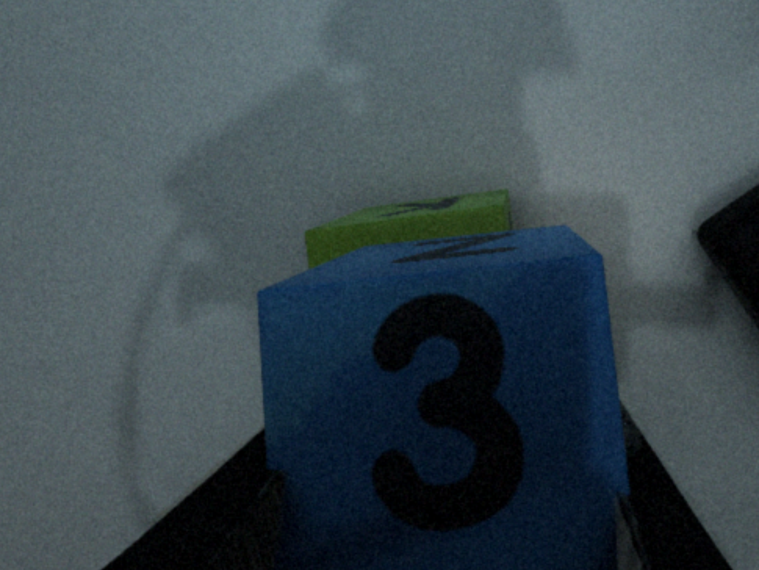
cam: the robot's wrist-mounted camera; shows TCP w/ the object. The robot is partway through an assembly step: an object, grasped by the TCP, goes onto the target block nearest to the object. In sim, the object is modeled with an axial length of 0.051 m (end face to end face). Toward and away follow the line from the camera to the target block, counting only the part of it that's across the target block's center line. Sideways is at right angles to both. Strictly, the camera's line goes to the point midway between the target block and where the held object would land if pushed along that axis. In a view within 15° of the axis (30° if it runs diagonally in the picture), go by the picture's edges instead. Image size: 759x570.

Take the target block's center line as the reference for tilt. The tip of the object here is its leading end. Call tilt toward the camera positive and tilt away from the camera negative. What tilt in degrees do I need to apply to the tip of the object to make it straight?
+4°

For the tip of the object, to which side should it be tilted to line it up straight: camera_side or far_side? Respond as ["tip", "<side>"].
["tip", "camera_side"]

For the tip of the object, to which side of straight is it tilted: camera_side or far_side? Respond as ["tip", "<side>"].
["tip", "far_side"]

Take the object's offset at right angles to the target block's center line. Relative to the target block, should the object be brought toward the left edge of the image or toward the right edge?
It should be brought toward the left edge.

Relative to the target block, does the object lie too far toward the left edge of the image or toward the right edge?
It lies too far toward the right edge.

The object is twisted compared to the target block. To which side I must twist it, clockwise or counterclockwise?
Counterclockwise

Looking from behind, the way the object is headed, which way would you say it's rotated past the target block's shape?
Clockwise.

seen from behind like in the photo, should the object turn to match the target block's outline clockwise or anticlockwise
anticlockwise

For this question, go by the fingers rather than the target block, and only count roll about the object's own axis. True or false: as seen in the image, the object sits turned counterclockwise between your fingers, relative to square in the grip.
True
